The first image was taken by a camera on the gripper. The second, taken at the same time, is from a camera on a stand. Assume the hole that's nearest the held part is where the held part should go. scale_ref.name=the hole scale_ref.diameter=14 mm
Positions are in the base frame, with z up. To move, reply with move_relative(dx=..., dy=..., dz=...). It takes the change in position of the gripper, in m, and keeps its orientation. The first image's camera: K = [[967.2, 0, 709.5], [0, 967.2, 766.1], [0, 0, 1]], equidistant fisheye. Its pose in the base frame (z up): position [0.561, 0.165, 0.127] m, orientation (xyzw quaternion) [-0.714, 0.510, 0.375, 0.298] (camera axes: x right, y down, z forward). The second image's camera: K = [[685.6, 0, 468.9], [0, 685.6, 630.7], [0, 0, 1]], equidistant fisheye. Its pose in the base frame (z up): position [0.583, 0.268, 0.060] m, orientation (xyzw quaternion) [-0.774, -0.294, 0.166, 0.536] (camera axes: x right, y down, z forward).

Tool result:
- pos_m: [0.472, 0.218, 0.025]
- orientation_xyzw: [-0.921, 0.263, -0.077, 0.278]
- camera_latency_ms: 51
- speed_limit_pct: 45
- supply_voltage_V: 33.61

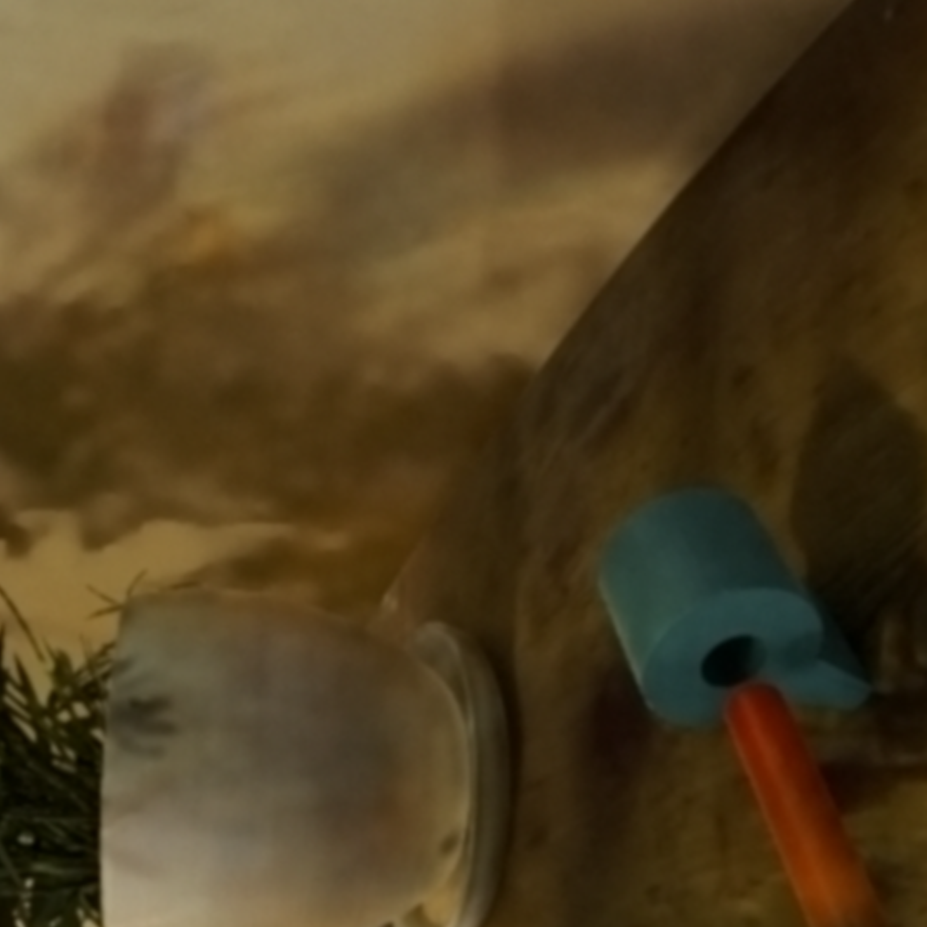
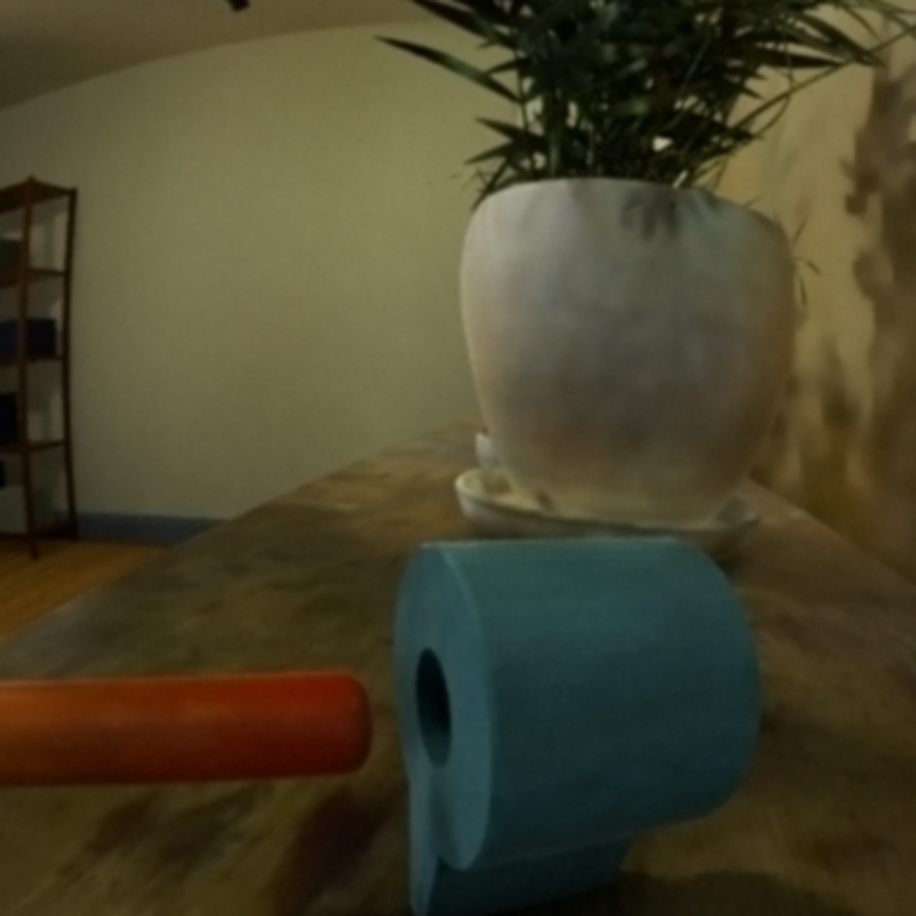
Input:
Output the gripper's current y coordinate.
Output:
0.218 m

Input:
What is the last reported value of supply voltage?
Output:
33.61 V
